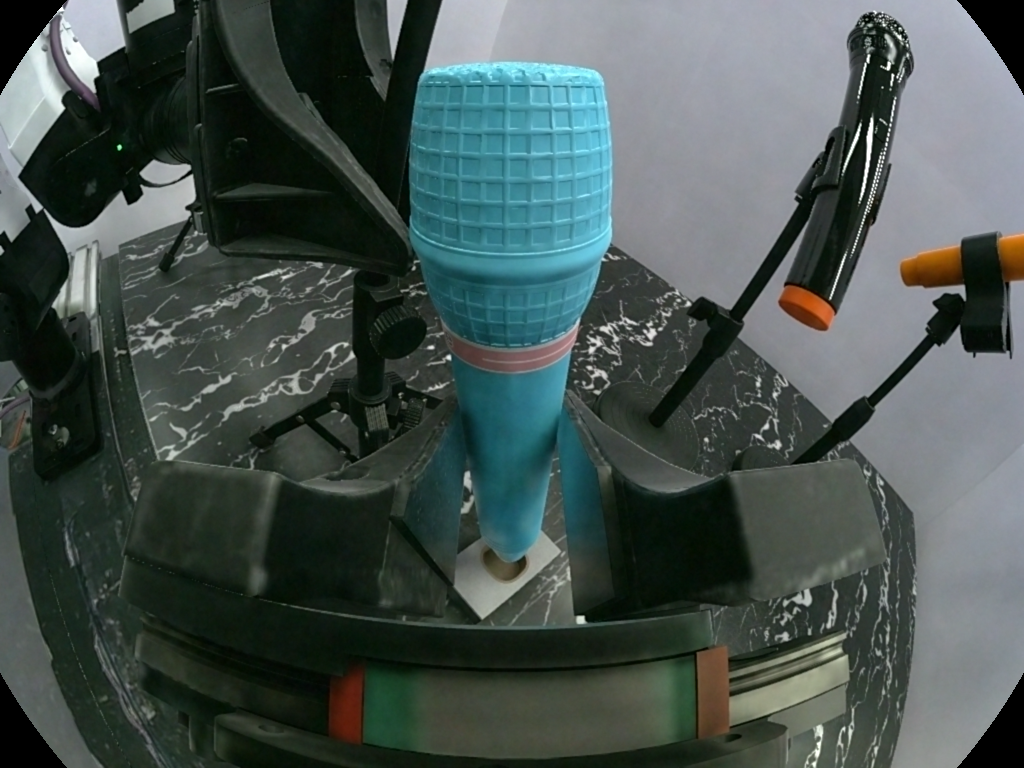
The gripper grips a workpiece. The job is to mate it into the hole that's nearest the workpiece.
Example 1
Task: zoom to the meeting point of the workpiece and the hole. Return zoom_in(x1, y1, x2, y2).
zoom_in(460, 470, 590, 600)
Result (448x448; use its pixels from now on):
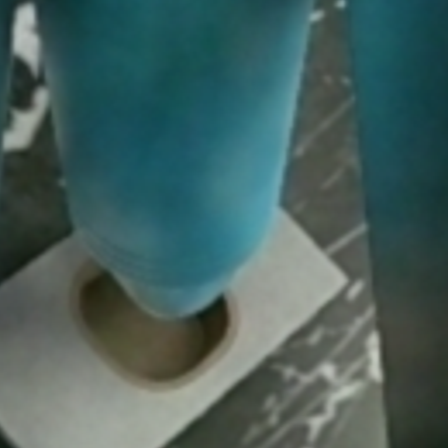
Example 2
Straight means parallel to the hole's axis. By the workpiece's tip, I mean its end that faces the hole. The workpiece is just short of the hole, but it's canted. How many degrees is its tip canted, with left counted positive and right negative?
-16°
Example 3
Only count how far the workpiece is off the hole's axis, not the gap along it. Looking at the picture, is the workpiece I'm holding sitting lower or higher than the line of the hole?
higher
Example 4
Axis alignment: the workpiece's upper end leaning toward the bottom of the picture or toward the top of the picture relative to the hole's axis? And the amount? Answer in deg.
1 deg up
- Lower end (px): [172, 276]
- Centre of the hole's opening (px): [155, 308]
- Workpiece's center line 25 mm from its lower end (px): [173, 223]
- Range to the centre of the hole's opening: 26.0 cm
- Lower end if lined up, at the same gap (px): [170, 291]
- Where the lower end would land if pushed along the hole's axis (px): [157, 293]
